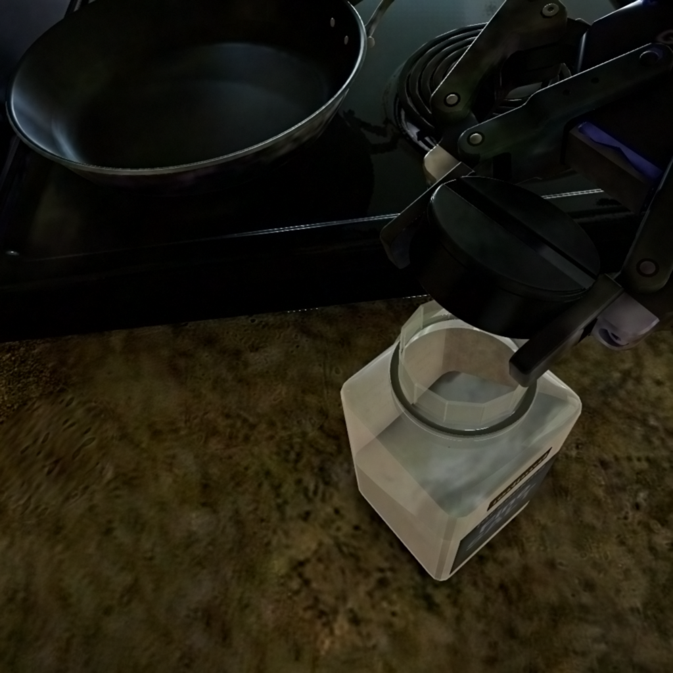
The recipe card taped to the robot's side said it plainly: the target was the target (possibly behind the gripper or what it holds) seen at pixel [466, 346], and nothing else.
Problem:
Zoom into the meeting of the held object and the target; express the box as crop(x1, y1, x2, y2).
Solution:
crop(330, 160, 620, 450)
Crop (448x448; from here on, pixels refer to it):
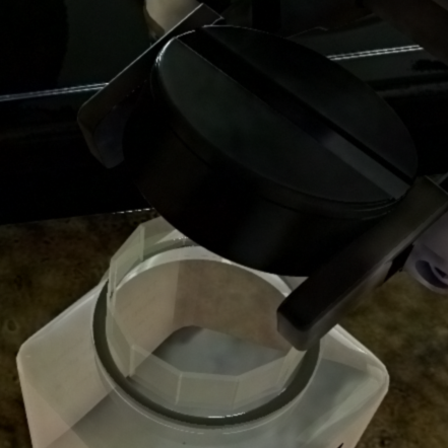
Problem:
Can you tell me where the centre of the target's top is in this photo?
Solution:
[211, 288]
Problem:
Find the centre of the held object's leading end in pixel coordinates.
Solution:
[244, 178]
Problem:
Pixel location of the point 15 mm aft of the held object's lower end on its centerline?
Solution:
[278, 123]
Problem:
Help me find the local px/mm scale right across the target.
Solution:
4.4
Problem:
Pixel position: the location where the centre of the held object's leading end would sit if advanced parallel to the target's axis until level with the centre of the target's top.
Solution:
[229, 255]
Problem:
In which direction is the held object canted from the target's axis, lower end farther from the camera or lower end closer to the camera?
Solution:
Closer
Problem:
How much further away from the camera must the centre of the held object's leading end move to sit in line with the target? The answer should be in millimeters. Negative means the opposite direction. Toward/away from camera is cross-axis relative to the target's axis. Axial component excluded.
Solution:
-10.2
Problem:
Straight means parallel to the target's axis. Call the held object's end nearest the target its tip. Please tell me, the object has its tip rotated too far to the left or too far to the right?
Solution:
Too far to the left.
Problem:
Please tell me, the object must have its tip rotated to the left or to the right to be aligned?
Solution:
To the right.
